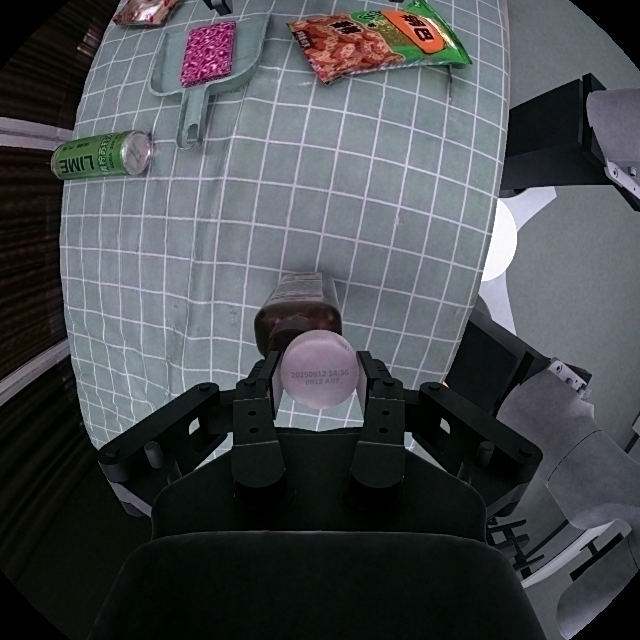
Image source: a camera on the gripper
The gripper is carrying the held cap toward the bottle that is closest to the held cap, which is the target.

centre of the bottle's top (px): [292, 356]
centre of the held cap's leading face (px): [319, 365]
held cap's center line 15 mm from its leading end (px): [319, 376]
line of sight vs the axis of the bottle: 28°
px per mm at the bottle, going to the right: 1.7
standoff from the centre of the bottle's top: 7.4 mm
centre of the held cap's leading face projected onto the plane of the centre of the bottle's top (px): [319, 358]
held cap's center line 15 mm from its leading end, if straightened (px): [319, 379]
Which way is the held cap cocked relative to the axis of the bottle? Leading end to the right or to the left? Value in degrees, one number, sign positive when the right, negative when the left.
0
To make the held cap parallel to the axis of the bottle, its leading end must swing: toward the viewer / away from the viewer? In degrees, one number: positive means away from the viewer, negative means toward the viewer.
-6
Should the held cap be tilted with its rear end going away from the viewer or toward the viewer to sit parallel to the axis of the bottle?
away
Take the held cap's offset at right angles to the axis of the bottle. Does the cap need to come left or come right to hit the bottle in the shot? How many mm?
Left, 15.8 mm
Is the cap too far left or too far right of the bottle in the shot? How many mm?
Right, 15.8 mm
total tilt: 6°
